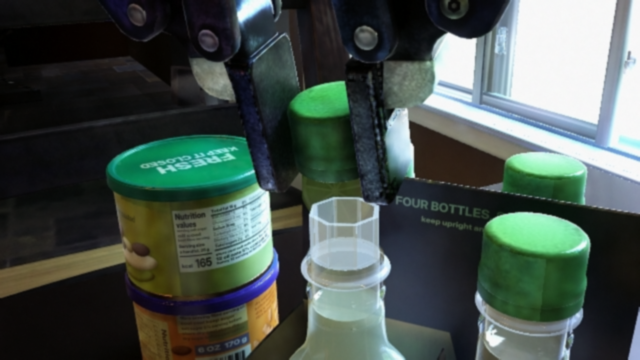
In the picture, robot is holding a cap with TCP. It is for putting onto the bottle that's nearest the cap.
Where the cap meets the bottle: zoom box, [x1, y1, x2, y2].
[210, 50, 430, 270]
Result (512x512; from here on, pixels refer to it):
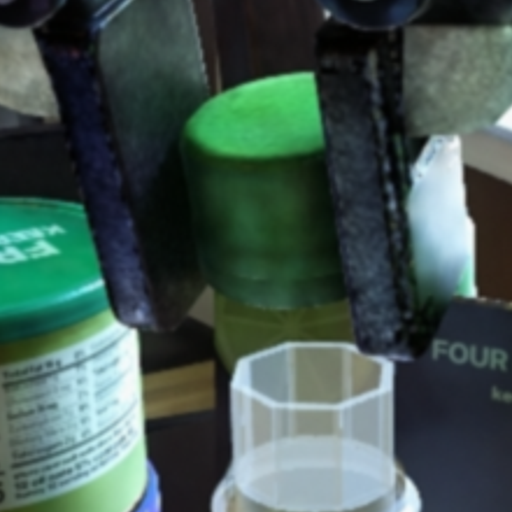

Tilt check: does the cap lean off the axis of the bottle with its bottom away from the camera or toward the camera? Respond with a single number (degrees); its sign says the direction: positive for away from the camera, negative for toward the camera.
11

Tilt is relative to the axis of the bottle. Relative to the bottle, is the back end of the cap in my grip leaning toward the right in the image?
No

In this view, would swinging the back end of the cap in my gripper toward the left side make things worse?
Yes

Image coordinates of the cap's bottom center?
(308, 249)

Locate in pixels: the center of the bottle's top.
(313, 374)

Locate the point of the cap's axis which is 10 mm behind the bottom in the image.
(296, 174)

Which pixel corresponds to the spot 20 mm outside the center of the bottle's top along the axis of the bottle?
(310, 218)

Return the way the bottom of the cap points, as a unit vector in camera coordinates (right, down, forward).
[0.15, 0.84, 0.52]

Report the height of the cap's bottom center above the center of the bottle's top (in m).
0.0161

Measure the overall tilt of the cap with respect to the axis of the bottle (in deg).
13
